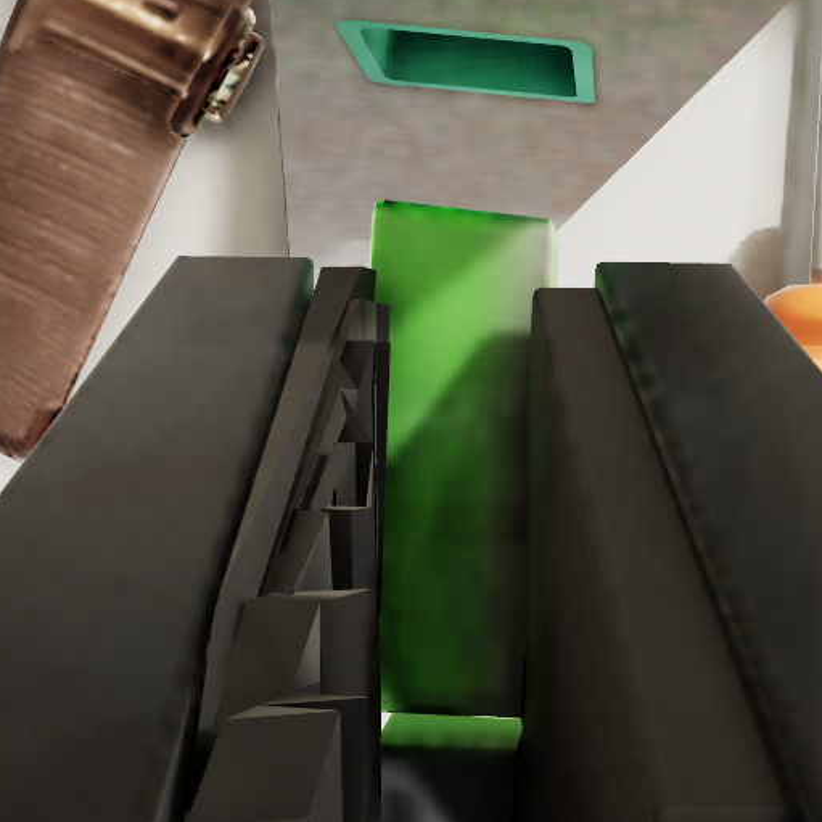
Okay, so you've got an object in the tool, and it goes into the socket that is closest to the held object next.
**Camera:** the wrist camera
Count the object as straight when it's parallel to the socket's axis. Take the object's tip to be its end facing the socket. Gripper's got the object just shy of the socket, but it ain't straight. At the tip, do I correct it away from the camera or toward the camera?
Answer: Toward

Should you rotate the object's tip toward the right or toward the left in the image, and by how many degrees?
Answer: Toward the right, 2°

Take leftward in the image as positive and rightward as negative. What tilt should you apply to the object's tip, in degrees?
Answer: -2°
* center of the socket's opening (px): (475, 64)
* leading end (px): (470, 213)
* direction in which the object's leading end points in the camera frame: [0.05, -1.00, 0.07]
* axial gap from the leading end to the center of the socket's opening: 0.008 m
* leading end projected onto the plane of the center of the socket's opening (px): (481, 65)
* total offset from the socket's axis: 0.000 m
